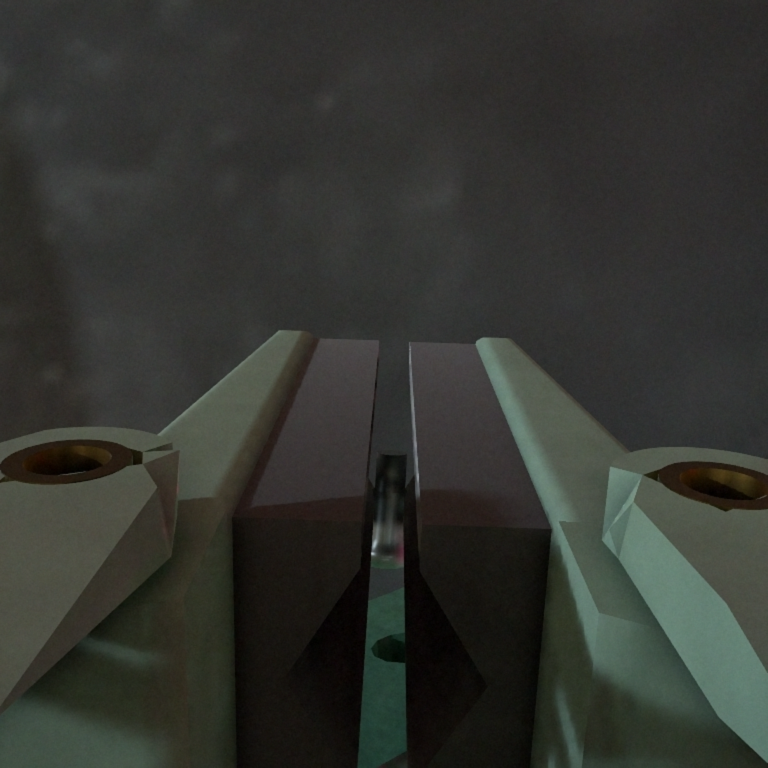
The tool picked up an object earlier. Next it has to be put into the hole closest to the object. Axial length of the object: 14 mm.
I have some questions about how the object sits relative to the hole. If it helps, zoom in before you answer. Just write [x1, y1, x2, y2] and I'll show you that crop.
[240, 428, 580, 768]
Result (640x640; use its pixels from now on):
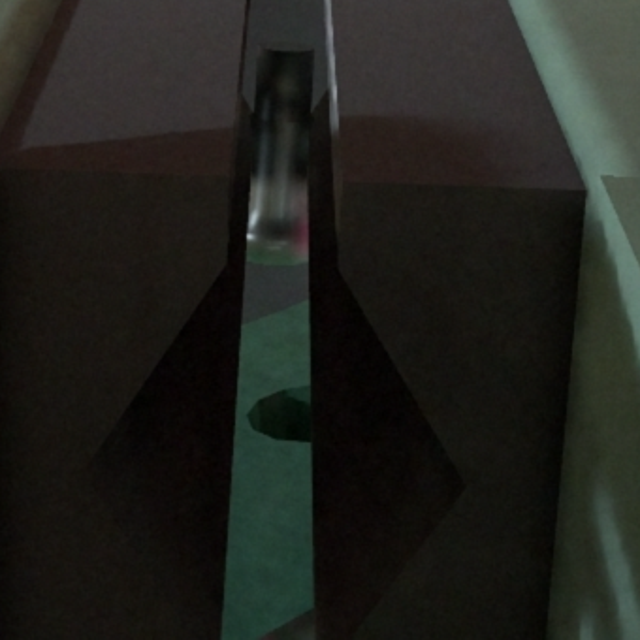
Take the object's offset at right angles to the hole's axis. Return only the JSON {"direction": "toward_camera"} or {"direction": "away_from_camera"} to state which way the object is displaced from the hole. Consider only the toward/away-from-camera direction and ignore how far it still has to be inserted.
{"direction": "away_from_camera"}
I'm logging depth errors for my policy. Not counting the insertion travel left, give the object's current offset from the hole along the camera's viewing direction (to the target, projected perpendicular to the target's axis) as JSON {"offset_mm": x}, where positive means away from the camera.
{"offset_mm": 2}
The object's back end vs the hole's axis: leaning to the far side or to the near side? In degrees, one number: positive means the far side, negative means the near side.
1.4
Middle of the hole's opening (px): (312, 412)
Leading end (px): (274, 256)
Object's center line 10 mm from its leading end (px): (283, 101)
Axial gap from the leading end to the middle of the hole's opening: 10 mm
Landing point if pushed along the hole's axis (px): (286, 403)
